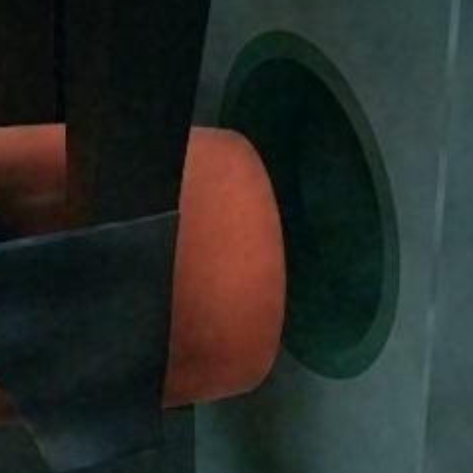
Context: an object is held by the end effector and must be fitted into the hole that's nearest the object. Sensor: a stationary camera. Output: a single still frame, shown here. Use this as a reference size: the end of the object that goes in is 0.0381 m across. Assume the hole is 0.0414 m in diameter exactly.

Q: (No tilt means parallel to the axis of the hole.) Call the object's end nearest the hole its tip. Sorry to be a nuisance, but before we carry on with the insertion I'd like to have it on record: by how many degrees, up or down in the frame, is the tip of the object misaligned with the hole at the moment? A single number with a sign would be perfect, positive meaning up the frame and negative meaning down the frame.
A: -10°
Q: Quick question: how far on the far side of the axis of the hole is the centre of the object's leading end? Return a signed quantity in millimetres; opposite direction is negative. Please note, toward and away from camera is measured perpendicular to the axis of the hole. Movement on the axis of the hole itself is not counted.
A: +5.9
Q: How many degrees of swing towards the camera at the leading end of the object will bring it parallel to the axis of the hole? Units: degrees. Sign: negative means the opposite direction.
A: -4
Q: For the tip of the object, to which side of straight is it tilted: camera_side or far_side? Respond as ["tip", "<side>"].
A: ["tip", "camera_side"]
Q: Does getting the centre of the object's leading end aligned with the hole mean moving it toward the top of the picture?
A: yes
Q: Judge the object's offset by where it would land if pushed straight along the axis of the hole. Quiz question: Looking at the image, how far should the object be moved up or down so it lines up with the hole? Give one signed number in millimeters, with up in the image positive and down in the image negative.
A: +5.0 mm
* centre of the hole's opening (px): (298, 208)
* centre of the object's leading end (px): (236, 261)
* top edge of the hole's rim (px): (262, 61)
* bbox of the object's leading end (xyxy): [194, 129, 288, 392]
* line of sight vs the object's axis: 70 deg
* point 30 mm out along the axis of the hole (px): (93, 257)
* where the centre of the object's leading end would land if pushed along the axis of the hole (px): (288, 248)
